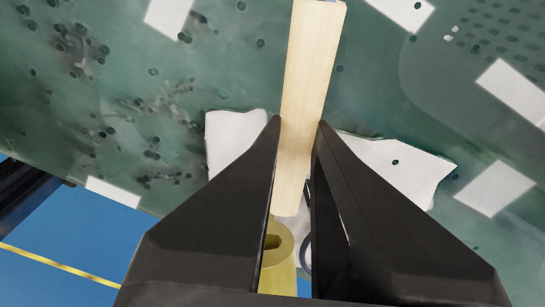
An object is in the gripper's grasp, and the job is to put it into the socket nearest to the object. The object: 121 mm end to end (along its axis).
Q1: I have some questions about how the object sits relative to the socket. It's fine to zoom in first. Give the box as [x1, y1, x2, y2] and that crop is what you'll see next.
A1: [220, 80, 400, 260]
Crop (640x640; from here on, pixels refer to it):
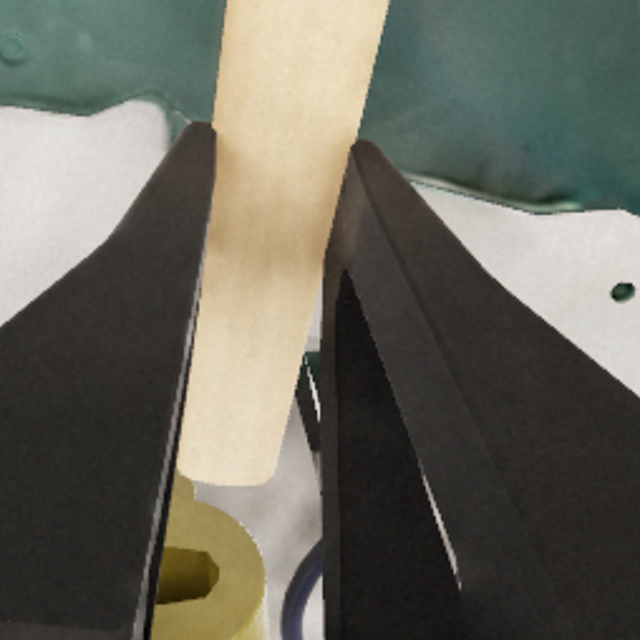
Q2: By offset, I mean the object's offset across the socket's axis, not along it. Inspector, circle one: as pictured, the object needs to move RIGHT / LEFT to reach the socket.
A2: Left
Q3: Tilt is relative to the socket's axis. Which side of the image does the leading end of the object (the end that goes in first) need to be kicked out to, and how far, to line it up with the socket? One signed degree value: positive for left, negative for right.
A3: -8°
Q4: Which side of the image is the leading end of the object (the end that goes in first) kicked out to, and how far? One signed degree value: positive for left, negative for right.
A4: 8°
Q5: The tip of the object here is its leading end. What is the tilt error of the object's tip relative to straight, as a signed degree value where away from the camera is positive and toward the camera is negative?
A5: +13°
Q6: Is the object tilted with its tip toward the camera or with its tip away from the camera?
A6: It's tilted 13° with its tip away from the camera.
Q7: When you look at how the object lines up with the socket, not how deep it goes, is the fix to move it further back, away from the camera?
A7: Yes
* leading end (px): [223, 470]
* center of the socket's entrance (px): [156, 574]
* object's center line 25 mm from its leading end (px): [242, 361]
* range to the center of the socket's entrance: 17.5 cm
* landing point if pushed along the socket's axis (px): [231, 582]
